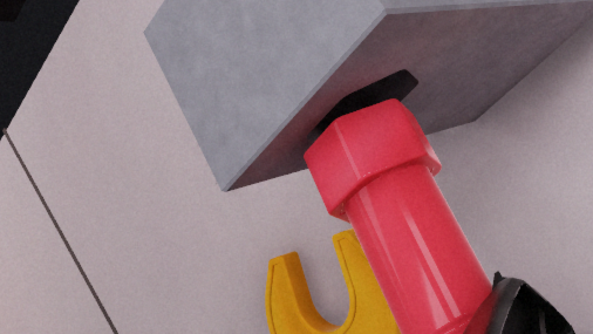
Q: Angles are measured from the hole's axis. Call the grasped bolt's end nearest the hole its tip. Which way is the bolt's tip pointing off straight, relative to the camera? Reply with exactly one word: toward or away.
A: away

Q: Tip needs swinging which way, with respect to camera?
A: Toward the camera.

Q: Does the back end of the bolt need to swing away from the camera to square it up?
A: Yes

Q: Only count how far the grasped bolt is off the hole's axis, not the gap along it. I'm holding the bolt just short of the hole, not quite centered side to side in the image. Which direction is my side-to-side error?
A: Leftward.

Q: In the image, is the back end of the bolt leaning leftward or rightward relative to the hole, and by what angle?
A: Leftward, 4°
